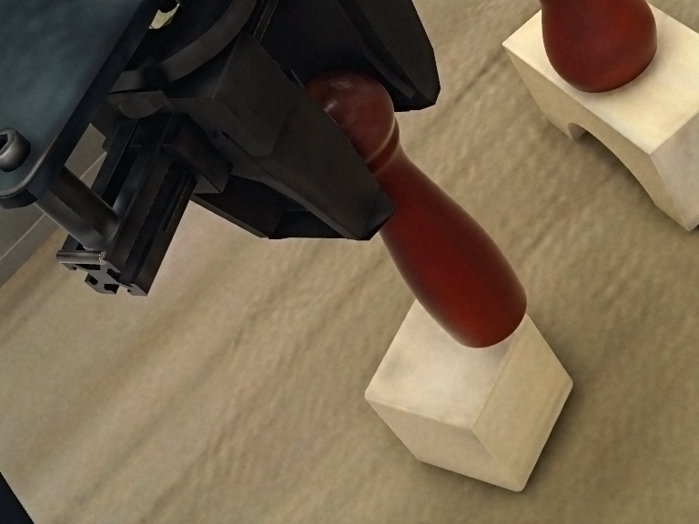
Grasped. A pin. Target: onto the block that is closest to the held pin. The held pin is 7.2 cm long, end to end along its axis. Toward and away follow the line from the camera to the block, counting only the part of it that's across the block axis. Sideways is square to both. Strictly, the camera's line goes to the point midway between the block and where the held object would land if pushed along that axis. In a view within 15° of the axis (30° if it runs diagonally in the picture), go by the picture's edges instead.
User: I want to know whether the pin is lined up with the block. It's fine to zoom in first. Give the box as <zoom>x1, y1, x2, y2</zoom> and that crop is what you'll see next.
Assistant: <zoom>279, 104, 699, 524</zoom>
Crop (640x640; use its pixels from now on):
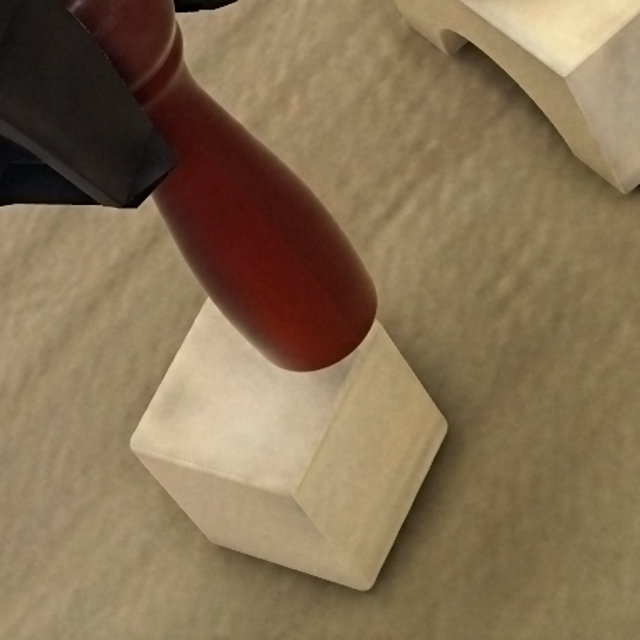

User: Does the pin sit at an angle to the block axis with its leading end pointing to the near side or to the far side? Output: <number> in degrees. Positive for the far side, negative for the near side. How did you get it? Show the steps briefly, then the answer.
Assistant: If it were straight, the pin would be seen about 42° from end-on
It's seen about 40° from end-on
Its top leans 42 - 40 = 2° to the near side, so its leading end points to the far side
Answer: 2

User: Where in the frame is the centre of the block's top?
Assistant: [248, 381]

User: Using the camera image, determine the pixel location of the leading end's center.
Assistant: [317, 317]

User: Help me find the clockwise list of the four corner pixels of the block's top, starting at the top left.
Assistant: [212, 279], [378, 315], [288, 493], [122, 445]

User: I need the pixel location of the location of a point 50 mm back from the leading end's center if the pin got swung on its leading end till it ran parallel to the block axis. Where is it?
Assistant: [144, 92]

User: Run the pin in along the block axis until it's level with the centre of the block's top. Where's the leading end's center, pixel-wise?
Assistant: [344, 351]
